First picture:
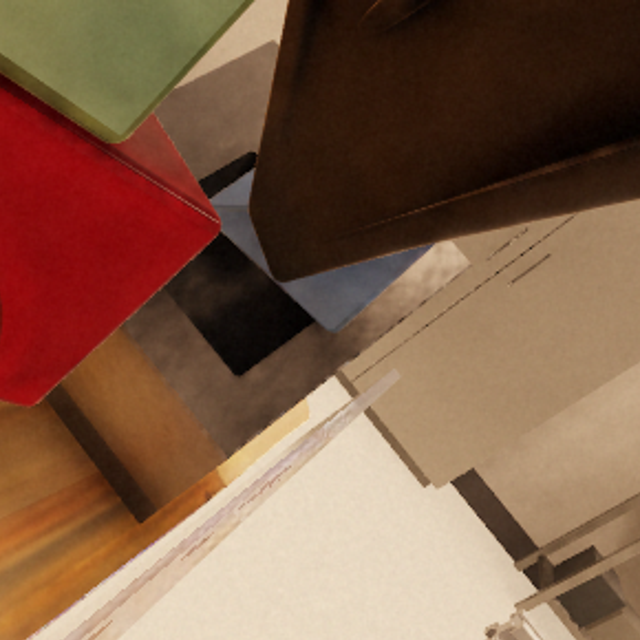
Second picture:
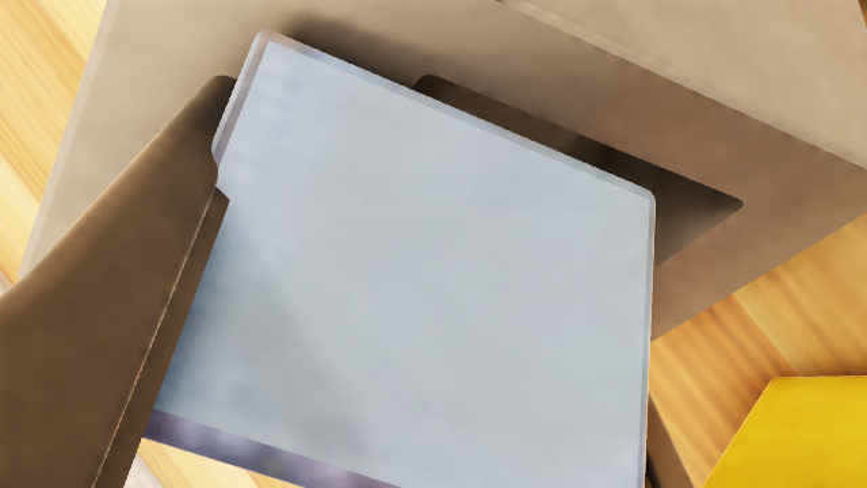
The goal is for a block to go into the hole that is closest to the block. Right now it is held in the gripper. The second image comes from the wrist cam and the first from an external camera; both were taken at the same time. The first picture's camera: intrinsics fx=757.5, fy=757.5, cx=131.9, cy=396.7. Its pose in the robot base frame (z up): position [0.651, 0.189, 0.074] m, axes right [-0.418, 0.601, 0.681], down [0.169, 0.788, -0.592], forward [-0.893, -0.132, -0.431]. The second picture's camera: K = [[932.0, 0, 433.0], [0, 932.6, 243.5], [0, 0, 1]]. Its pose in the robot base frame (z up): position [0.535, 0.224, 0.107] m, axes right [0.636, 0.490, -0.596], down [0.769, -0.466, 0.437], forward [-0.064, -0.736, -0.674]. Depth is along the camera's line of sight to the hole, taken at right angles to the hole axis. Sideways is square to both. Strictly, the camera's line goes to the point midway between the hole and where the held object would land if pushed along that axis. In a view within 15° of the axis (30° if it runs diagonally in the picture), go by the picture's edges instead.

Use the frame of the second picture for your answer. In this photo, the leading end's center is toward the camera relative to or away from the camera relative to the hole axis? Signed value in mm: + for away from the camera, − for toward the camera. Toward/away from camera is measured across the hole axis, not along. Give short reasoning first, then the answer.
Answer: The second picture: leading end at (400, 206), hole at (497, 234)
The first picture: leading end at (313, 230), hole at (245, 256)
Let g be the gap along the axis, d the offset away from the second picture's camera, and s the offset to the right in the second picture
s ≈ -8.2 mm
In the second picture it looks -2.3 mm out along the axis: 0.83 g + 0.56 d + 0.03 s = -2.3
In the first picture it looks 6.3 mm across the axis (right is positive): -0.98 d + 0.21 s = 6.3
Solving: g = 3.0 mm, d = -8.2 mm
Answer: -8.2

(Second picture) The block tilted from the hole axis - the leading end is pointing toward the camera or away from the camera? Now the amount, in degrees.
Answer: Away, 1°

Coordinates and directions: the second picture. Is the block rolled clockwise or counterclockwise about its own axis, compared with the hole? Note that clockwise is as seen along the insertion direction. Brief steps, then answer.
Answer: Across its leading end, its midline runs from (221, 136) to (564, 270)
Matched to the hole, that would run from (226, 125) to (553, 279)
So it's rolled about 6° counterclockwise
Answer: Counterclockwise

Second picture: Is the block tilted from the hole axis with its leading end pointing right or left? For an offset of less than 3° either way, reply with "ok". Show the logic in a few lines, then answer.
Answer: Leading end at (400, 206)
20 mm back along its center line: (341, 442)
If it were straight, that would be at (385, 447)
The difference has a component of 43.7 px left
At about 14.78 px/mm, that's 43.7 / 14.78 = 3.0 mm
Its rear end leans asin(3.0 / 20) = 9° that way, so its leading end points right
Answer: Right
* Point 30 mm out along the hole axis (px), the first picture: (337, 133)
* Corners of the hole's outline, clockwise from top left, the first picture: (115, 228), (253, 149), (367, 282), (237, 378)
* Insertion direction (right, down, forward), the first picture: [-0.24, 0.34, 0.91]
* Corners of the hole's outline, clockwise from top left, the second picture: (424, 71), (748, 202), (545, 343), (276, 263)
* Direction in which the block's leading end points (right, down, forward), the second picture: [0.18, -0.82, 0.55]
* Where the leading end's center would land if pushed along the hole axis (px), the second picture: (402, 175)
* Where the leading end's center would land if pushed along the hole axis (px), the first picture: (305, 240)
